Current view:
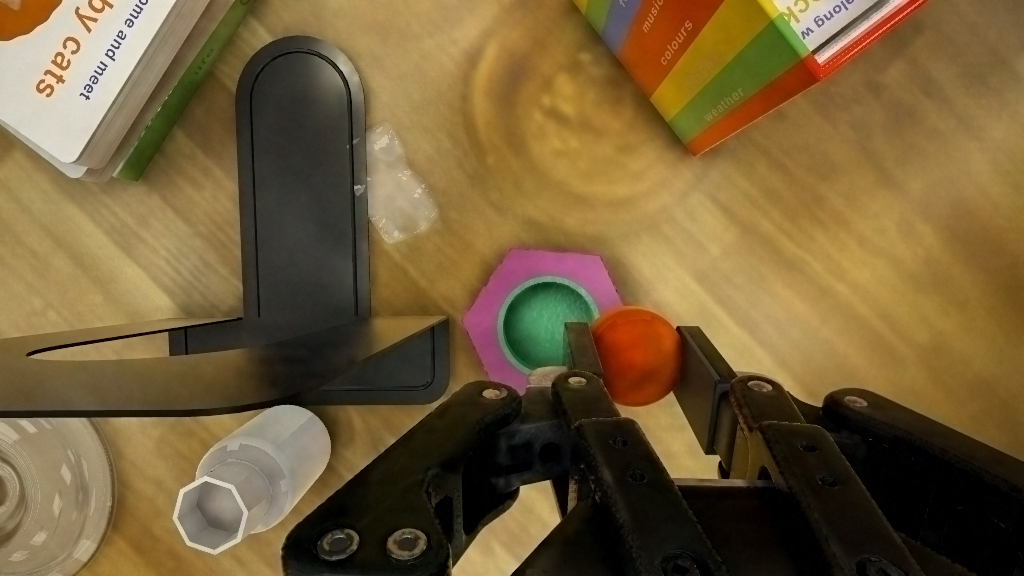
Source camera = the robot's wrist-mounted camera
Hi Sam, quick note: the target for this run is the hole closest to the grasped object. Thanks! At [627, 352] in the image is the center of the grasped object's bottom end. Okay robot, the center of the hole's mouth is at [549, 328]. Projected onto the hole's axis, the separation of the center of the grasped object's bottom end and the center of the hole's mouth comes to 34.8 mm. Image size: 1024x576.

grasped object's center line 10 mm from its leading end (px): [635, 358]
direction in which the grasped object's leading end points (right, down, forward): [-0.02, -0.07, 1.00]
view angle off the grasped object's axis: 17°
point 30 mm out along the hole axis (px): [552, 339]
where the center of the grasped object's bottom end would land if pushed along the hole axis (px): [611, 336]
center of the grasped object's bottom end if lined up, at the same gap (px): [553, 342]

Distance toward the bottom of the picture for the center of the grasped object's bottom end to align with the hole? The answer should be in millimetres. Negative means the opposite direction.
-3.1

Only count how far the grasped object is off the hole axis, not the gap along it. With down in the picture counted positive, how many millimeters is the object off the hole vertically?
3.1 mm

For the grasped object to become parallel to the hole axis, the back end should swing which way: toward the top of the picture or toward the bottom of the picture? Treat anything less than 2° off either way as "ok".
ok

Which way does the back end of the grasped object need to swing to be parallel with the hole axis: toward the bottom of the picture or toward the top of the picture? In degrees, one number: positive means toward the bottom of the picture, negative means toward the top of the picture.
-1
